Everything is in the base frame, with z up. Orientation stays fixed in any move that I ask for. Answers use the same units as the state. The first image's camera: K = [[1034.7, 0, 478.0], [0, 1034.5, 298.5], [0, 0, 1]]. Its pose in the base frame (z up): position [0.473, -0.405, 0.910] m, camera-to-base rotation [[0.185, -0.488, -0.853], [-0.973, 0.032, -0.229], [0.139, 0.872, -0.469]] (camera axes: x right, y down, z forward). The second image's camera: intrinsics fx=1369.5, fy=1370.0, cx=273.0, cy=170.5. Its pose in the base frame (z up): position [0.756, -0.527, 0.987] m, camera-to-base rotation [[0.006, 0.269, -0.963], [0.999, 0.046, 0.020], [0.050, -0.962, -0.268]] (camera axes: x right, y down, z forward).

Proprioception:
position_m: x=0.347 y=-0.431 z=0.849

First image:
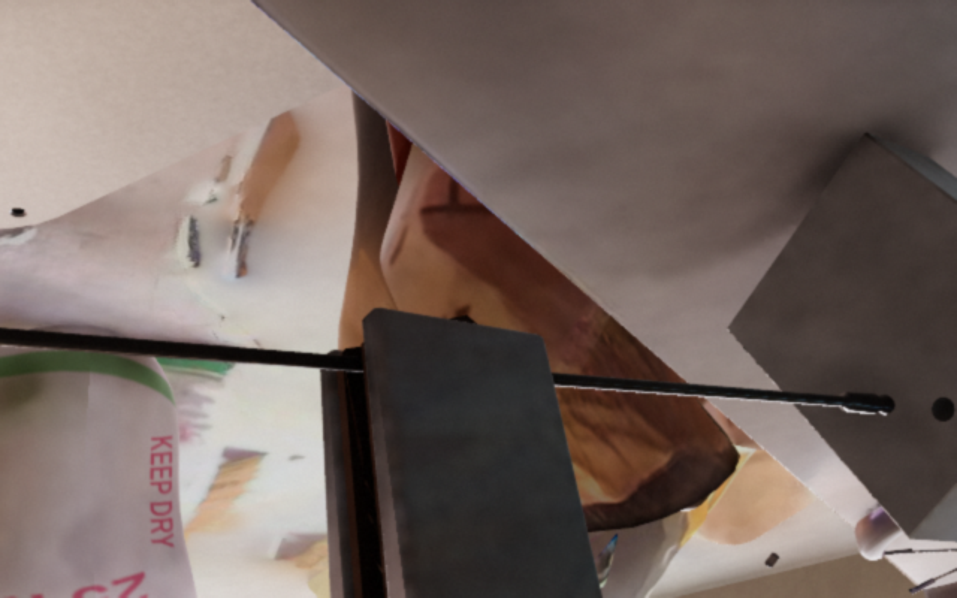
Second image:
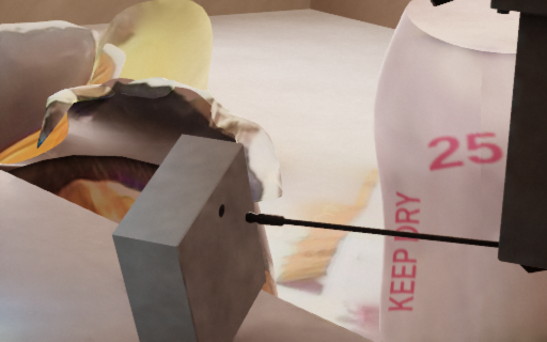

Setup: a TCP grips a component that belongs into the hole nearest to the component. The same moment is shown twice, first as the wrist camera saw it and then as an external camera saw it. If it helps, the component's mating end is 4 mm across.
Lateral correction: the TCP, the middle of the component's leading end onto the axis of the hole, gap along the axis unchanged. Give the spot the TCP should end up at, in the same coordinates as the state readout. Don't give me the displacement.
x=0.353 y=-0.434 z=0.852
